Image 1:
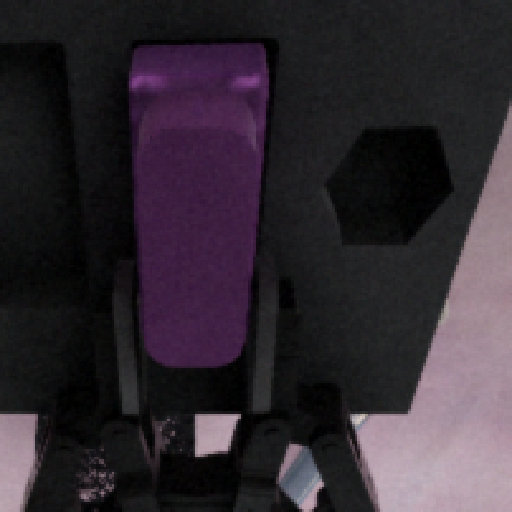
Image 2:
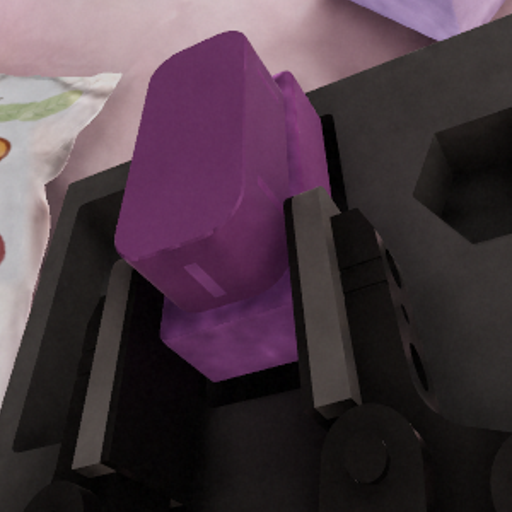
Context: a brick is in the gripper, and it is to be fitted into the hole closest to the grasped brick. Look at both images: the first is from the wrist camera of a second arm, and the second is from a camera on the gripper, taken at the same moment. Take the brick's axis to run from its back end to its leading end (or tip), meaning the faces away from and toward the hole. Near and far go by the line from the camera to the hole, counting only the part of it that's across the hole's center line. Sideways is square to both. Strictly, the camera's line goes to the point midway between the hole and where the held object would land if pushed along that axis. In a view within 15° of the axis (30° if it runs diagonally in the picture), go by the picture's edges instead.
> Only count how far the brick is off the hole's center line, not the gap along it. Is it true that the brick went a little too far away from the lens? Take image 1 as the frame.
No
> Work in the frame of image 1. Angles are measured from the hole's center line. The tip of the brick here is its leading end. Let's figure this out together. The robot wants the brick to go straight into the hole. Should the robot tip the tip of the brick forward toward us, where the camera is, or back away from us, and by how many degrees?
Forward toward us, 2 degrees.
